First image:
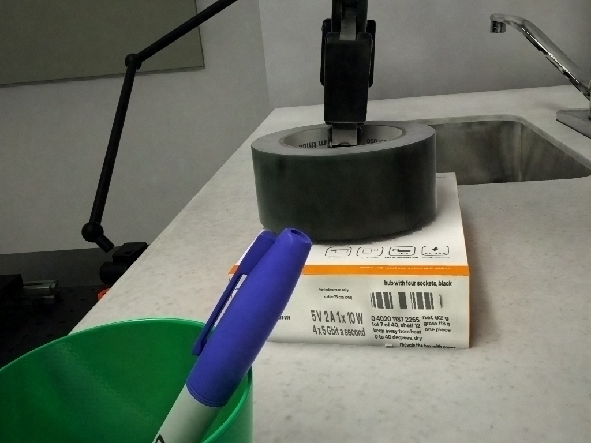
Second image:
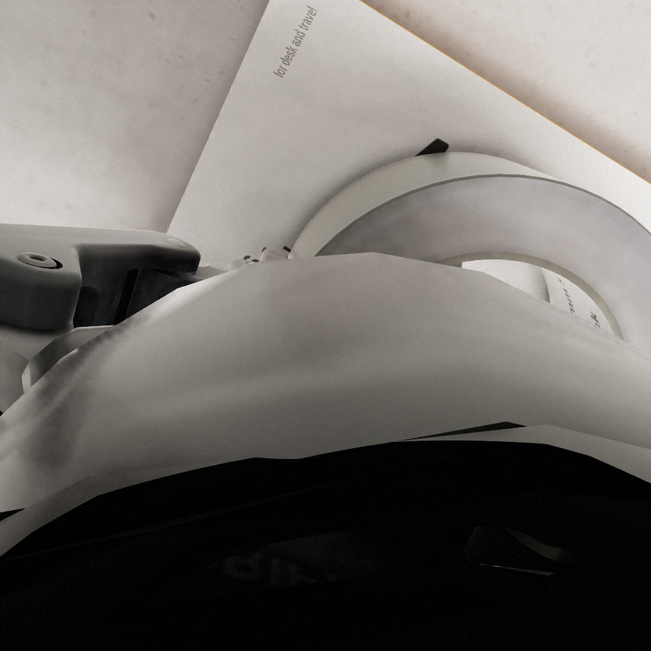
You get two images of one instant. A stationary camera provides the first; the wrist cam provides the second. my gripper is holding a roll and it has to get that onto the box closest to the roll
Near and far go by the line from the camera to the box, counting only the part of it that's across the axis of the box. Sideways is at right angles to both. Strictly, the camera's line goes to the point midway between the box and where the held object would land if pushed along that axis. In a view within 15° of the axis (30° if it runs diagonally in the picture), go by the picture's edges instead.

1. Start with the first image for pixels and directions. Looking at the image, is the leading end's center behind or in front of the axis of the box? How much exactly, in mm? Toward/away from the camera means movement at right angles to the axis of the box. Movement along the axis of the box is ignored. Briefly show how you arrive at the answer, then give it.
The first image: leading end at (346, 209), box at (363, 213)
The second image: leading end at (440, 325), box at (453, 295)
Let g be the gap along the axis, d the offset away from the first image's camera, and s the offset to the right in the first image
s ≈ -11.0 mm
In the first image it looks 3.1 mm out along the axis: 0.95 g + 0.32 d = 3.1
In the second image it looks 6.3 mm out along the axis: 0.41 g - 0.76 d - 0.51 s = 6.3
Solving: g = 3.0 mm, d = 0.7 mm
=> 0.7 mm behind
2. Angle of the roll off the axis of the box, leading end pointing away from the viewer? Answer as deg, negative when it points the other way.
-1
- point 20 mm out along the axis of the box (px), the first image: (361, 184)
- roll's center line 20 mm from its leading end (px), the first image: (344, 180)
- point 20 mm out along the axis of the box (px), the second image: (468, 317)
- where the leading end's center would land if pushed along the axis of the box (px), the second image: (438, 322)
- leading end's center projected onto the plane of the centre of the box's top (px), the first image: (346, 214)
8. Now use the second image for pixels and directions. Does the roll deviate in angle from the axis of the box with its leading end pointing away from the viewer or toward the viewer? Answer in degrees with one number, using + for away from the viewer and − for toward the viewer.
+1
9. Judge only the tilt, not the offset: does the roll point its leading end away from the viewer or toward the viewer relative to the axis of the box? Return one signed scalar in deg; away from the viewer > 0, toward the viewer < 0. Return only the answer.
+1
